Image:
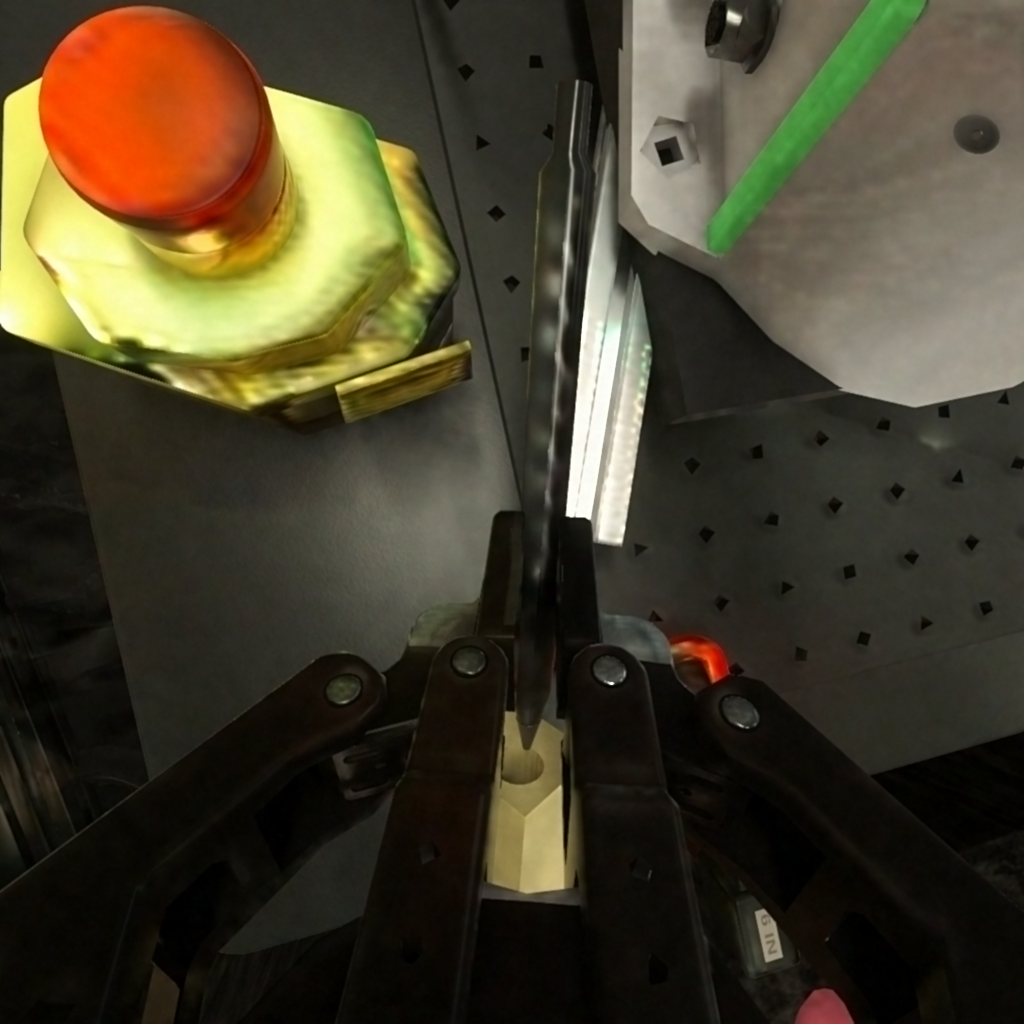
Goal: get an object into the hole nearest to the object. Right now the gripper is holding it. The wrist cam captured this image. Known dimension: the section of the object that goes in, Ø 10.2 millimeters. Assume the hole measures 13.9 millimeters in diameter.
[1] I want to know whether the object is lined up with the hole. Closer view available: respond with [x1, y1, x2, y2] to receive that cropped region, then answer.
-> [360, 610, 630, 880]
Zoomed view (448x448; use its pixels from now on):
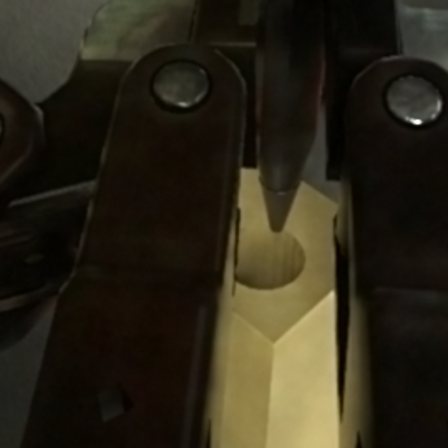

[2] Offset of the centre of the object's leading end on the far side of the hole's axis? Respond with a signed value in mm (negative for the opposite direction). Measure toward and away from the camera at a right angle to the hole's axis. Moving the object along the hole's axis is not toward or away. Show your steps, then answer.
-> Leading end at (276, 227), hole at (262, 256)
Gap along the axis ≈ 9.2 mm
Pushed straight in, it lands at (273, 272)
Its miss has a component of 14.9 px nearer to the camera
Scale that way ≈ 4.79 px/mm
Offset = 14.9 / 4.79 = 3.1 mm
Final answer: -3.1

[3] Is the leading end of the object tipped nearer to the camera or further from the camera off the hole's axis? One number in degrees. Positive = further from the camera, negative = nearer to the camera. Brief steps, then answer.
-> If it were straight, the object would be seen about 46° from end-on
It's seen about 46° from end-on
Its tail end leans 46 - 46 = 0°
Final answer: 0
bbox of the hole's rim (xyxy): [220, 224, 305, 290]
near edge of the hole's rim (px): (260, 290)
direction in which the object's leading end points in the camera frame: [-0.05, 0.92, 0.39]
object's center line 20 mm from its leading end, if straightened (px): (284, 123)
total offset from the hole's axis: 3.6 mm
